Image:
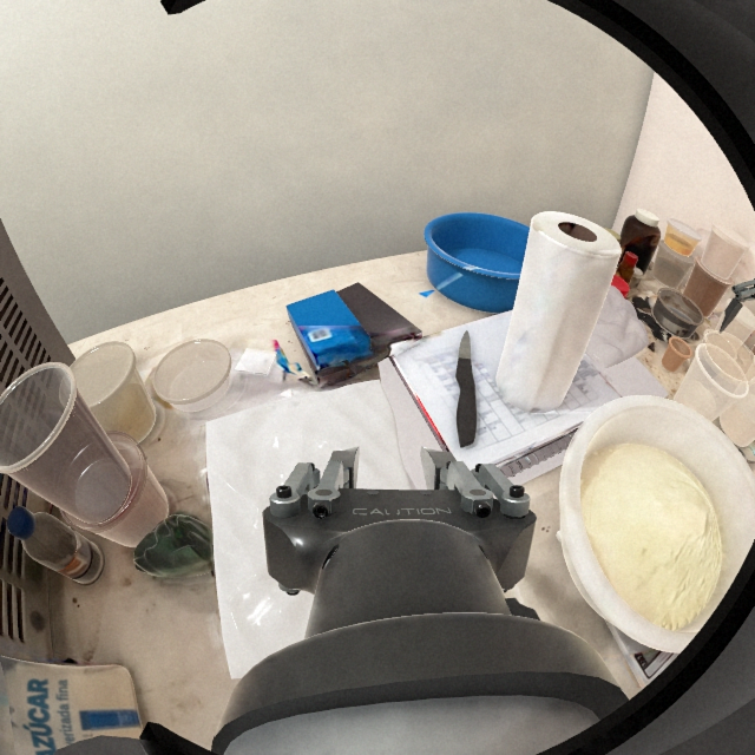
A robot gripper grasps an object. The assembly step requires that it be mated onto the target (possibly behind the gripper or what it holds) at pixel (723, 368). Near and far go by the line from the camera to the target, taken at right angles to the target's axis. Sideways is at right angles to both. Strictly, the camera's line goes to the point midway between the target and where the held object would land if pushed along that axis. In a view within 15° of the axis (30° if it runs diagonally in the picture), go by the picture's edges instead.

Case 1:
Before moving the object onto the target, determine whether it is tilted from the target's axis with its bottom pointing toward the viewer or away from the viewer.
away

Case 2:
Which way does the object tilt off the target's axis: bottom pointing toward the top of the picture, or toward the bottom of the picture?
down

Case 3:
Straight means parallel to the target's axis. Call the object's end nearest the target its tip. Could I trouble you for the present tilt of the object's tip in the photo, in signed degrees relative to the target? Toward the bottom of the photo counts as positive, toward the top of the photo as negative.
+4°

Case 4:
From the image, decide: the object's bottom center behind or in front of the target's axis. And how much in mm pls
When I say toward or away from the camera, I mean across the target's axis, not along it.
Hard to tell from this view: somewhere between 13 mm in front and 5 mm behind. A closer look or another angle would help.

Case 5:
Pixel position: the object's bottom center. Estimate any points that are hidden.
(730, 358)

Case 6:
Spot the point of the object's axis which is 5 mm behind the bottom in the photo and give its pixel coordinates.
(731, 356)

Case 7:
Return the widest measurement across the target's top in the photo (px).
69 px

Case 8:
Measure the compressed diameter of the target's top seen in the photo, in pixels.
30 px

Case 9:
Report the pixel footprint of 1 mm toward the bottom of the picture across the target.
0.6

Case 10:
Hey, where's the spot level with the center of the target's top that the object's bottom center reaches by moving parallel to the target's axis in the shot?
(723, 368)
